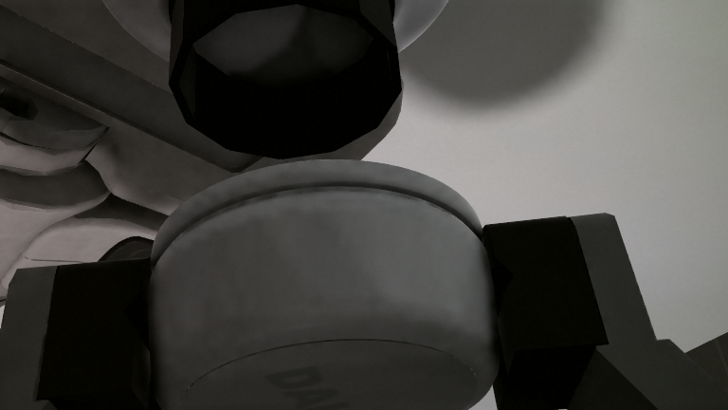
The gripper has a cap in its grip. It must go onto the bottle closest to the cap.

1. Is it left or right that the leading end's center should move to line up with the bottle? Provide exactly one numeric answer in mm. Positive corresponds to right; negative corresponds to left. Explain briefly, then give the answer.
Leading end at (319,256), bottle at (288,87)
Gap along the axis ≈ 31.9 mm
Pushed straight on, it lands at (305,69)
Its miss has a component of 18.0 px right
Scale that way ≈ 6.82 px/mm
Offset = 18.0 / 6.82 = 2.6 mm
So: -2.6

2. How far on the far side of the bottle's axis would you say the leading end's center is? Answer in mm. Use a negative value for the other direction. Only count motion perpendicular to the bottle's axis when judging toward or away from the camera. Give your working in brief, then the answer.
Leading end at (319,256), bottle at (288,87)
Gap along the axis ≈ 31.9 mm
Pushed straight on, it lands at (305,69)
Its miss has a component of 17.1 px to the near side
Scale that way ≈ 4.77 px/mm
Offset = 17.1 / 4.77 = 3.6 mm
So: -3.6

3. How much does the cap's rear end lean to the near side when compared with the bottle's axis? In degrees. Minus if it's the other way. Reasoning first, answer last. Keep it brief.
If it were straight, the cap would be seen about 59° from end-on
It's seen about 59° from end-on
Its rear end leans 59 - 59 = 0°
So: 0
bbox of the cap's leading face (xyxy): [152, 155, 482, 329]
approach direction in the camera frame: [-0.10, -0.82, 0.57]
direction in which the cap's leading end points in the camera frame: [-0.09, -0.82, 0.56]
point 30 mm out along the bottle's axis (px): (299,260)
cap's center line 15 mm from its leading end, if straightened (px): (328,370)
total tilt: 1°
